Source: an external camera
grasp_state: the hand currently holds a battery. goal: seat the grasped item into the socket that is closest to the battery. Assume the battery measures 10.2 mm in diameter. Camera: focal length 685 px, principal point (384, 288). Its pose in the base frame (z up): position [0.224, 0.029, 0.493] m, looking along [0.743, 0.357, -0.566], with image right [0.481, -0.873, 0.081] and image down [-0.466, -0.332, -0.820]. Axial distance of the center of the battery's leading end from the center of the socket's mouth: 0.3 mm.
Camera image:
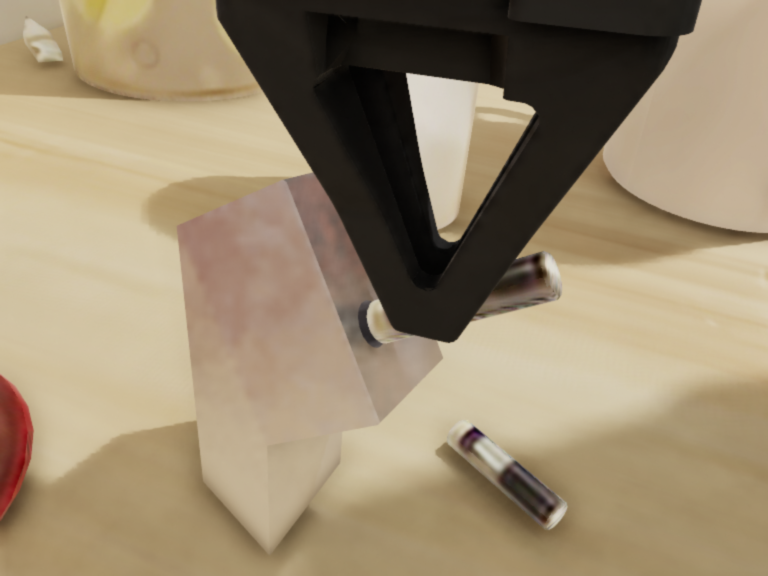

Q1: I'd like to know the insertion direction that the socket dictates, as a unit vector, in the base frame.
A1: [-0.15, 0.82, -0.55]

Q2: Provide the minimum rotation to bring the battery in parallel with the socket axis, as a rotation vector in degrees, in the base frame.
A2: [0, 0, 0]

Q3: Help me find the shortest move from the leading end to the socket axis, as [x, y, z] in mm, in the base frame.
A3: [-0.7, 0.1, 0.3]
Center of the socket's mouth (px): (372, 323)
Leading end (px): (374, 323)
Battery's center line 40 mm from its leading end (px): (535, 279)
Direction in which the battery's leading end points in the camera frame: [-0.83, 0.25, 0.49]
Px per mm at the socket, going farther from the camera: 2.2
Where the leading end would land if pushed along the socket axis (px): (373, 323)
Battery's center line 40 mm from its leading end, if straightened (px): (535, 279)
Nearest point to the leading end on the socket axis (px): (373, 323)
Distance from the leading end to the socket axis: 0.8 mm
